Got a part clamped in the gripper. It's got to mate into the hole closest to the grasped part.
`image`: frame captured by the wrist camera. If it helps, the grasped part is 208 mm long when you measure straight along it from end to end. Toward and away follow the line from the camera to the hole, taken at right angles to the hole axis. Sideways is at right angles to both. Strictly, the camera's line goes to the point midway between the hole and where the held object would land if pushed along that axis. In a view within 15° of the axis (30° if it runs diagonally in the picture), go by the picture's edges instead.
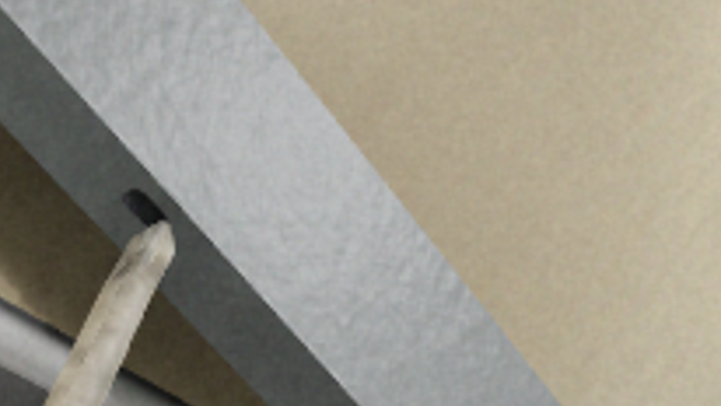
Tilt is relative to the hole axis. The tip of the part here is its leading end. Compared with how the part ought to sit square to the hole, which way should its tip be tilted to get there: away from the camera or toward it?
Toward it
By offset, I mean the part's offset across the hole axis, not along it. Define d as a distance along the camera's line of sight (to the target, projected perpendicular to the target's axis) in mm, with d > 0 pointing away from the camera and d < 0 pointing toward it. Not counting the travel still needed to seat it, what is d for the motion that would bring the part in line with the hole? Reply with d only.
9
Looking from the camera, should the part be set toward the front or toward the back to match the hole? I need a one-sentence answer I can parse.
It should be set toward the back.
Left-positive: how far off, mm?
-3 mm
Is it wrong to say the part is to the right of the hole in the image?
No
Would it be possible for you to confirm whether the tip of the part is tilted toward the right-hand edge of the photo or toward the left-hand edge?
It is tilted toward the left-hand edge.
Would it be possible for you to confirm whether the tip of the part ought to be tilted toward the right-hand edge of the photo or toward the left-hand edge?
It ought to be tilted toward the right-hand edge.
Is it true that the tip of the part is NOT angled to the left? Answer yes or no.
no
